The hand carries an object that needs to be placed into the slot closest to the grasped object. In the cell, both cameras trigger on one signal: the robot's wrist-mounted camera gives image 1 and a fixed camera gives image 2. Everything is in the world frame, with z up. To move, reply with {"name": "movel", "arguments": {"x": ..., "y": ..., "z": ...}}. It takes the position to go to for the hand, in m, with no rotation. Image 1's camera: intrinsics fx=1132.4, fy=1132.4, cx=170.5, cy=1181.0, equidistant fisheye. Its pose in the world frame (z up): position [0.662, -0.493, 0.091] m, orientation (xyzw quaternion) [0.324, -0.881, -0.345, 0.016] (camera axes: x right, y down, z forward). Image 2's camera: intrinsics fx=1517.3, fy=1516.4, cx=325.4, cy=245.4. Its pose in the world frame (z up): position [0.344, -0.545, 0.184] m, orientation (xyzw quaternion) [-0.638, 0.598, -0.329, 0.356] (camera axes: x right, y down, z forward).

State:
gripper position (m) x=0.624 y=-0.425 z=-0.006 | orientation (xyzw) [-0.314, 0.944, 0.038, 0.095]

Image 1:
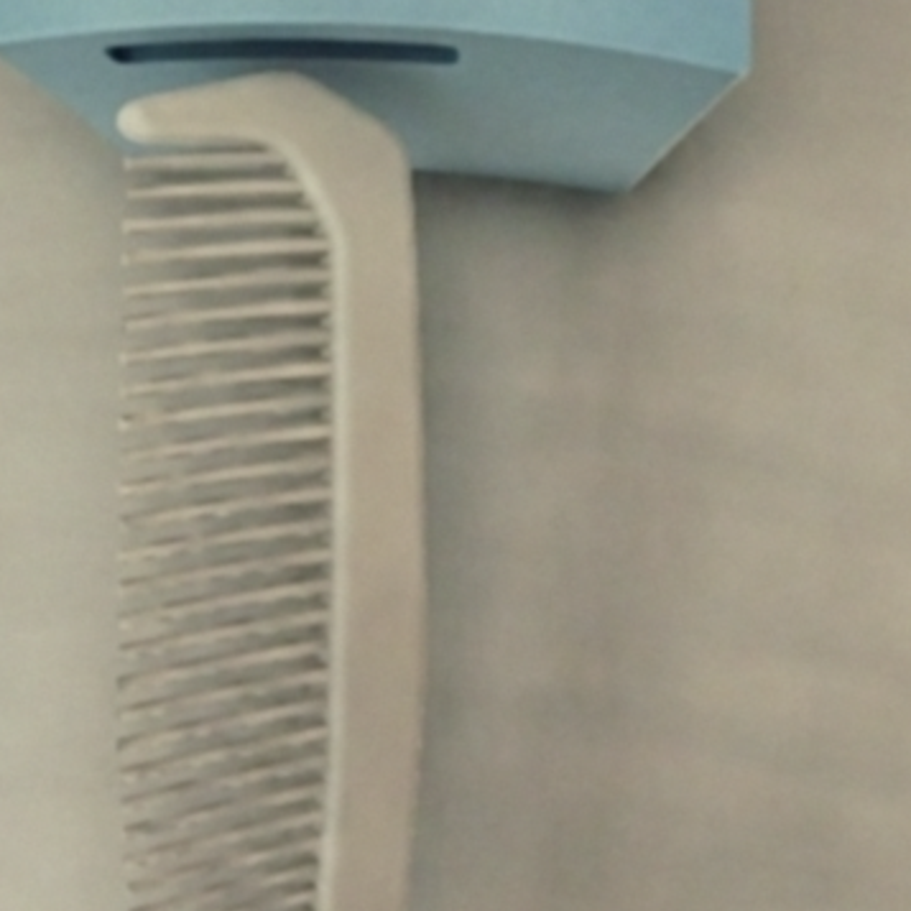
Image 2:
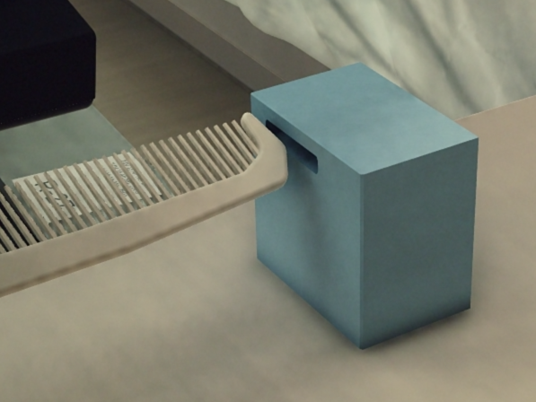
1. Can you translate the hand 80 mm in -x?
{"name": "movel", "arguments": {"x": 0.544, "y": -0.425, "z": -0.006}}

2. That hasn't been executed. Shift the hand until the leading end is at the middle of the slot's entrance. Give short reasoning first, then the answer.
Now at x=0.624 y=-0.425 z=-0.006
Move by x=0.001 y=-0.002 z=0.000
x: 0.624 + 0.001 = 0.625
y: -0.425 - 0.002 = -0.427
z: -0.006 + 0.000 = -0.006
Final answer: {"name": "movel", "arguments": {"x": 0.625, "y": -0.427, "z": -0.006}}
